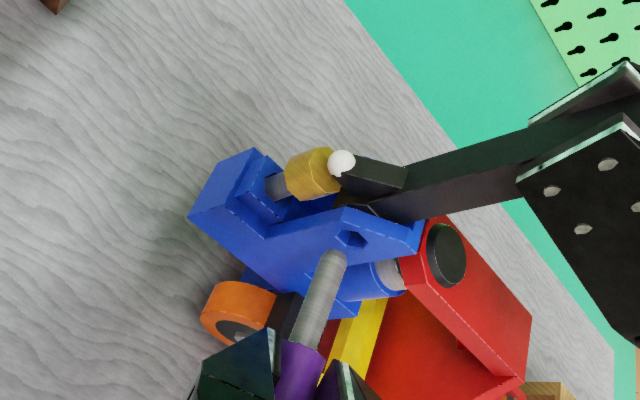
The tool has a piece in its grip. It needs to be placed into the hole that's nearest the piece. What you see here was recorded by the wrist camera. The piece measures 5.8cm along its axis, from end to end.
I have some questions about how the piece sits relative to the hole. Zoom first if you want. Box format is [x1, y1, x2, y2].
[240, 210, 400, 370]
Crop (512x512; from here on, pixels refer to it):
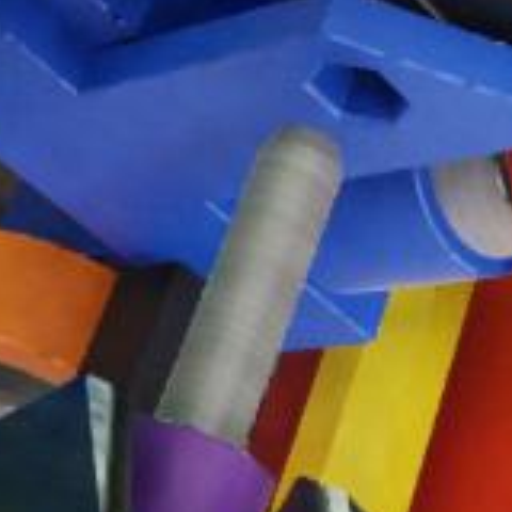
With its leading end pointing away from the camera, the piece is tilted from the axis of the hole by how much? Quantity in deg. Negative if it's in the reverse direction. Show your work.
If it were straight, the piece would be seen about 61° from end-on
It's seen about 67° from end-on
Its back end leans 67 - 61 = 6° farther from the camera, so its leading end points closer to the camera
Final answer: -6
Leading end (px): (309, 140)
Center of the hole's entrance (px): (356, 94)
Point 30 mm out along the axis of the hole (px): (251, 378)
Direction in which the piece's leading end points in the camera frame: [0.34, -0.82, 0.46]
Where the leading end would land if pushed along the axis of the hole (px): (331, 83)
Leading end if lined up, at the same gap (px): (335, 152)
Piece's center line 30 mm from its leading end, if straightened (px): (196, 436)
